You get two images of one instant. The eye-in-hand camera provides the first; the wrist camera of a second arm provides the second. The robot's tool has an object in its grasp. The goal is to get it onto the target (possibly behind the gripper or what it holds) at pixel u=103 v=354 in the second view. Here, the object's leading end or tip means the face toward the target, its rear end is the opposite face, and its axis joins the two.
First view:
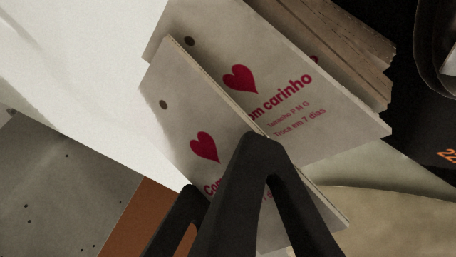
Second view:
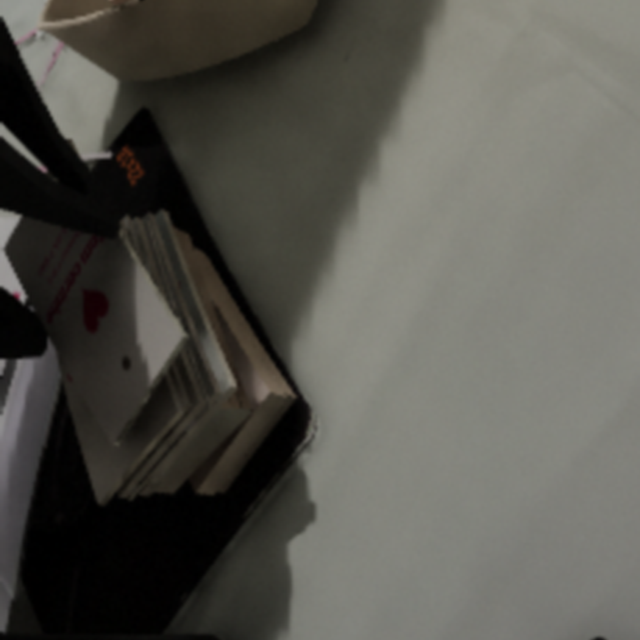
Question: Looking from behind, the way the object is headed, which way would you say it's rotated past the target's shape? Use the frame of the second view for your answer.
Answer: Counterclockwise.

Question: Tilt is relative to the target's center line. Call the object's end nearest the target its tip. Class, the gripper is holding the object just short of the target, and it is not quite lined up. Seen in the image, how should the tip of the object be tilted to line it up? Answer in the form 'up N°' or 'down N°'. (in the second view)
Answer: down 17°

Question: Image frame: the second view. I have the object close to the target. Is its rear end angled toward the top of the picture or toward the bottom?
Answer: Bottom

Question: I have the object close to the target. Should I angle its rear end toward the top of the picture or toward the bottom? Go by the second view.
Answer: Top

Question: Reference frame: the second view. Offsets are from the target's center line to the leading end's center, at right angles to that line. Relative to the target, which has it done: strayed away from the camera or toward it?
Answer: toward

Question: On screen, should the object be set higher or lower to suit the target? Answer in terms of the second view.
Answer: lower

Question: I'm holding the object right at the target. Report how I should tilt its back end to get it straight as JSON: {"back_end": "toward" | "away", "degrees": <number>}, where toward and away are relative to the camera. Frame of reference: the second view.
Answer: {"back_end": "away", "degrees": 10}

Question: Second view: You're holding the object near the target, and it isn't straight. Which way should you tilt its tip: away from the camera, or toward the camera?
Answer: toward
